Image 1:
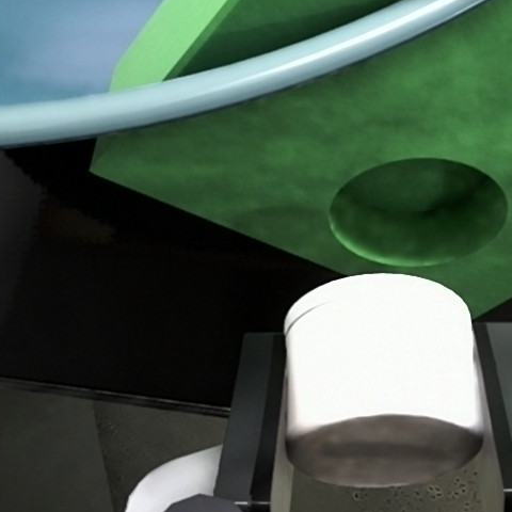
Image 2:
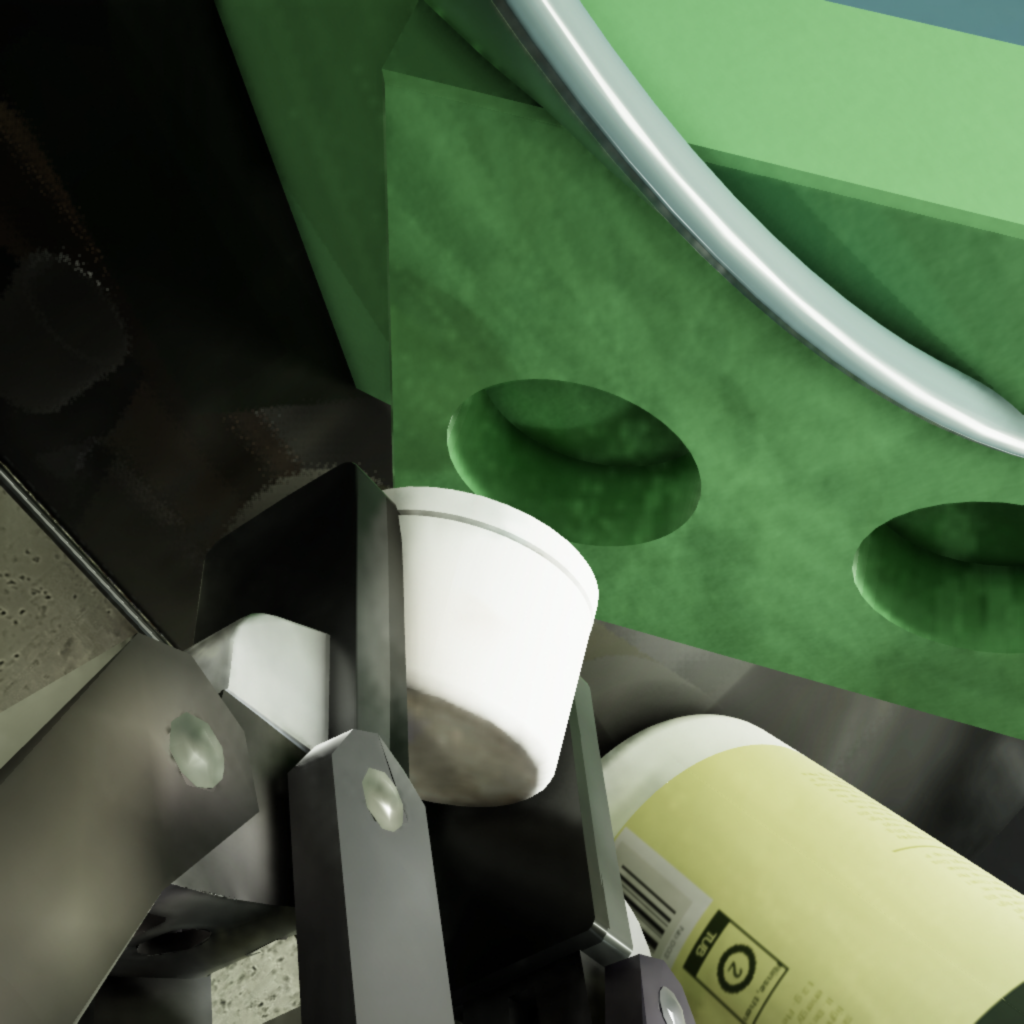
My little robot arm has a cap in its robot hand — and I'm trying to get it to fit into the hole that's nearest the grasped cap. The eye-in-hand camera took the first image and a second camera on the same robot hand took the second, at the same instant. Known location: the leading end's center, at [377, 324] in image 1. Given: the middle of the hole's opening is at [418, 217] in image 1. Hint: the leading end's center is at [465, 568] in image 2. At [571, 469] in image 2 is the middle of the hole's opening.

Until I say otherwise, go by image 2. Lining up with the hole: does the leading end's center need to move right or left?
right
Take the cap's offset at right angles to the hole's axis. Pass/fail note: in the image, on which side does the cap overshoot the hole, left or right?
Left
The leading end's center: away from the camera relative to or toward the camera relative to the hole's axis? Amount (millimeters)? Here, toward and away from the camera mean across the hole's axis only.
3.6 mm toward
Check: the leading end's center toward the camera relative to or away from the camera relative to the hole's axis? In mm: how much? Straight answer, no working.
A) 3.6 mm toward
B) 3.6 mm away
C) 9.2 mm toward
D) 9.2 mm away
A
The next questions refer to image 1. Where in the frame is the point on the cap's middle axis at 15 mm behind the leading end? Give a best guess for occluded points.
[382, 408]
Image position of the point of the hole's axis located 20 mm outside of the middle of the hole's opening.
[427, 313]
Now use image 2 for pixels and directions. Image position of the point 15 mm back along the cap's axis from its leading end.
[426, 684]
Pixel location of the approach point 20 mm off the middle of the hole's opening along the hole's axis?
[528, 604]
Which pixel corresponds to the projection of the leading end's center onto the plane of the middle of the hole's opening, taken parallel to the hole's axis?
[514, 432]
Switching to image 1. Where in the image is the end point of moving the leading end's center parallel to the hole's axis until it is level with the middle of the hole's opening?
[373, 228]
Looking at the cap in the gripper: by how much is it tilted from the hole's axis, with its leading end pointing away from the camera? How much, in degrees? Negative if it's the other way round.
0.7
